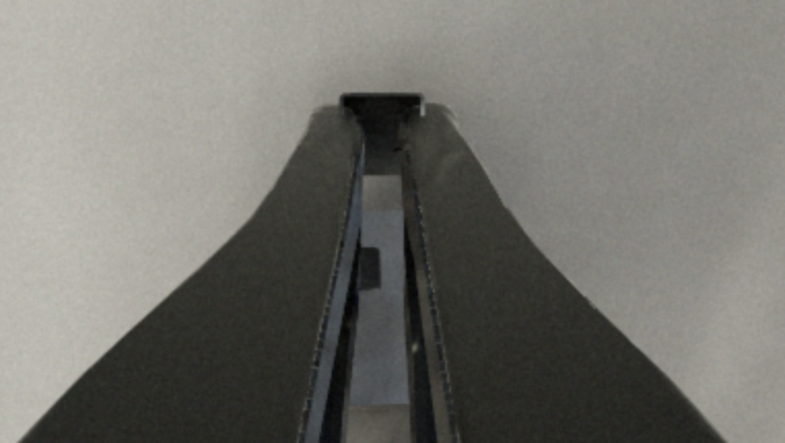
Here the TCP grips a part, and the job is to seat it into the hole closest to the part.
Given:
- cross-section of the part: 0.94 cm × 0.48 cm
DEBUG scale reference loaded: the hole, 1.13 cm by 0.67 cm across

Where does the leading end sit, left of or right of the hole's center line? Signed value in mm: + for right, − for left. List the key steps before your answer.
Leading end at (384, 189), hole at (339, 269)
Gap along the axis ≈ 19.6 mm
Pushed straight in, it lands at (389, 264)
Its miss has a component of 49.4 px right
Scale that way ≈ 7.12 px/mm
Offset = 49.4 / 7.12 = 6.9 mm
Answer: 6.9
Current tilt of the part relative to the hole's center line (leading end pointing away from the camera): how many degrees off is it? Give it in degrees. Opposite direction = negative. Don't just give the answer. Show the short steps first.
If it were straight, the part would be seen about 32° from end-on
It's seen about 24° from end-on
Its back end leans 32 - 24 = 8° closer to the camera, so its leading end points farther from the camera
Answer: 8
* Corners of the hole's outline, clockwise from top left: (300, 249), (379, 246), (380, 289), (299, 291)
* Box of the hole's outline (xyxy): [299, 246, 380, 291]
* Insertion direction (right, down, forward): [0.04, 0.51, 0.86]
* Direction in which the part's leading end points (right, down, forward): [0.02, 0.38, 0.92]
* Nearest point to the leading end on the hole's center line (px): (330, 195)
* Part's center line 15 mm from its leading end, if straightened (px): (381, 120)
